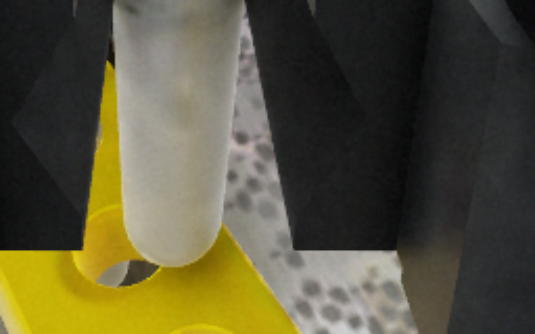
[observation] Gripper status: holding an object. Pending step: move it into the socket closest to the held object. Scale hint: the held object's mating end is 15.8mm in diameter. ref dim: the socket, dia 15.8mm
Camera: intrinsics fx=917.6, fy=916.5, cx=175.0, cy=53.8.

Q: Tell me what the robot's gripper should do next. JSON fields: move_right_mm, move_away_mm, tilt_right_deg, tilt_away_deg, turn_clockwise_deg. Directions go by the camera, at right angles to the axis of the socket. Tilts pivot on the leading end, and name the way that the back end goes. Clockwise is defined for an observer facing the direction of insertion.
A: {"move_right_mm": -8.5, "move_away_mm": 3.2, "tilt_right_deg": -5, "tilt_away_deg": 1, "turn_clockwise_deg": 0}

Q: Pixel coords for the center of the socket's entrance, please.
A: (121,244)

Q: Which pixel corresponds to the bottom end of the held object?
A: (172,236)

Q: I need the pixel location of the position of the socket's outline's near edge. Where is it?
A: (127,285)

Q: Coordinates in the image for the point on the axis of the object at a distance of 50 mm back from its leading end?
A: (178,13)

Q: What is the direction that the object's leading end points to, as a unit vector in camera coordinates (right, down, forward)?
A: [-0.02, 0.71, 0.71]

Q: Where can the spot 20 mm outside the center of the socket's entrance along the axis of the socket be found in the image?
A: (106,172)

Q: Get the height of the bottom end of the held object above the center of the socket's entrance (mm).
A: 4.2 mm

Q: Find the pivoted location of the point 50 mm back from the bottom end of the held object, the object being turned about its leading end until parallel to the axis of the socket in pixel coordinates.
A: (141,15)

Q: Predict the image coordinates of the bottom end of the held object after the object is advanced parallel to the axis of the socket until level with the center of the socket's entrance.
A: (173,250)

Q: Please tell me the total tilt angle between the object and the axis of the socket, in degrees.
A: 5 degrees
